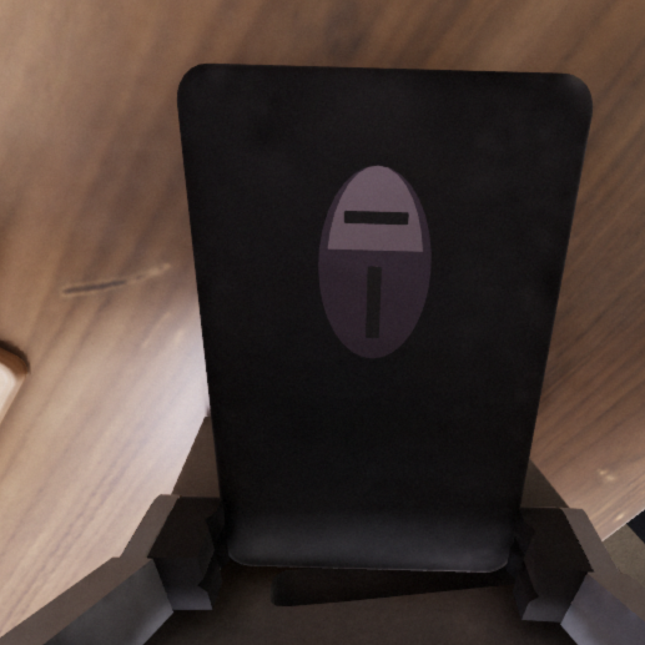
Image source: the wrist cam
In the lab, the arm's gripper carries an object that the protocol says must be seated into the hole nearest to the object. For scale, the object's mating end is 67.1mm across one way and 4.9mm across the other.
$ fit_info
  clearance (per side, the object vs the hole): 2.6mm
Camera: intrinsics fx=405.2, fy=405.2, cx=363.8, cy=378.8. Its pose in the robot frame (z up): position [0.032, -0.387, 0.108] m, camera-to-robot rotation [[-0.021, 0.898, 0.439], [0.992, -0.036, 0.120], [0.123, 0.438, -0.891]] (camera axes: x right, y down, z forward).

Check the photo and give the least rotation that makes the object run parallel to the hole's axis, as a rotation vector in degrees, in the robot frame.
[0, 6, 1]
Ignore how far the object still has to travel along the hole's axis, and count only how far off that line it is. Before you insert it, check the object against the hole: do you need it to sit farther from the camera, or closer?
Farther
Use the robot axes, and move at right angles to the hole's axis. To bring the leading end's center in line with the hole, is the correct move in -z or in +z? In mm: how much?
0.4 mm -z
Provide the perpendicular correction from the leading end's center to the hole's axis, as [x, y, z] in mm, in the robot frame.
[0.0, 12.6, -0.4]
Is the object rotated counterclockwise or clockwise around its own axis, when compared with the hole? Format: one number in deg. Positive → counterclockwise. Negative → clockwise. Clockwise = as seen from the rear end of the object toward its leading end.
-8
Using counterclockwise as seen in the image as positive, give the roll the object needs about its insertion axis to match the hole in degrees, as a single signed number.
8
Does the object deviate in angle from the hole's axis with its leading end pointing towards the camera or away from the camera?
Towards
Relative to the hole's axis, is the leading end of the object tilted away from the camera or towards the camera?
Towards
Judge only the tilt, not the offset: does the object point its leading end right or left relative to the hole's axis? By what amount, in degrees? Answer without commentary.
1 degree right
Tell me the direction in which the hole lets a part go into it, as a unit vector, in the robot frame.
[1.00, 0.00, 0.00]
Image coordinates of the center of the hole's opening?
(416, 575)
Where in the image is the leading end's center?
(368, 565)
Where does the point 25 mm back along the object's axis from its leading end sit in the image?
(371, 475)
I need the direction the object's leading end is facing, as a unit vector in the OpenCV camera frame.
[-0.02, 0.94, 0.34]
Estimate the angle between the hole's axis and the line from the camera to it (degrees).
39
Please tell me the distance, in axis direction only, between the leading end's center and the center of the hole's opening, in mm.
5.8
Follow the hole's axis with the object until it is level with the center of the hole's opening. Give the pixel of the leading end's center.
(367, 581)
